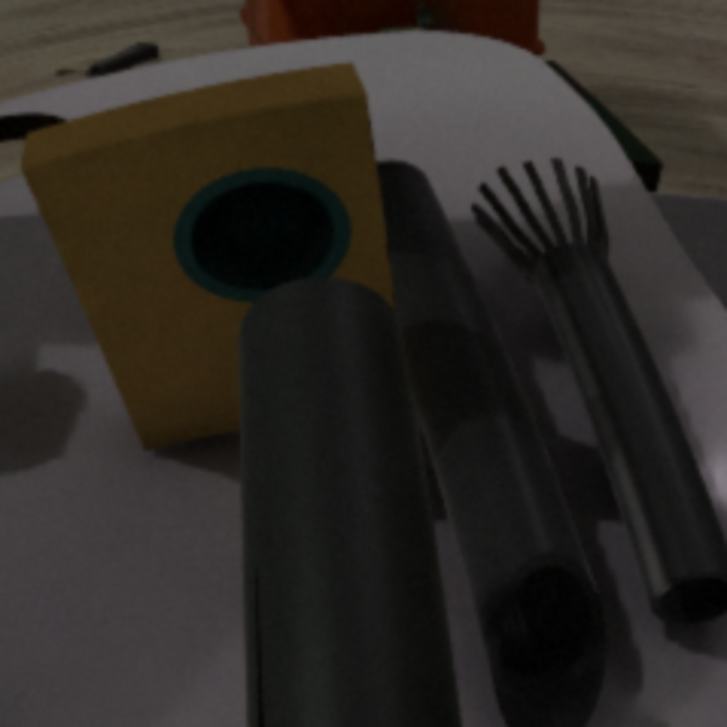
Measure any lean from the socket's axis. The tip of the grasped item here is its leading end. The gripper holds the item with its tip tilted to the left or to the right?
The tip is tilted to the right.

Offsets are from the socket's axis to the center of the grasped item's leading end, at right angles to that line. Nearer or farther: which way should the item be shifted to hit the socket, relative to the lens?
Farther

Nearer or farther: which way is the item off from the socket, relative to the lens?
Nearer

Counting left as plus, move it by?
7 mm
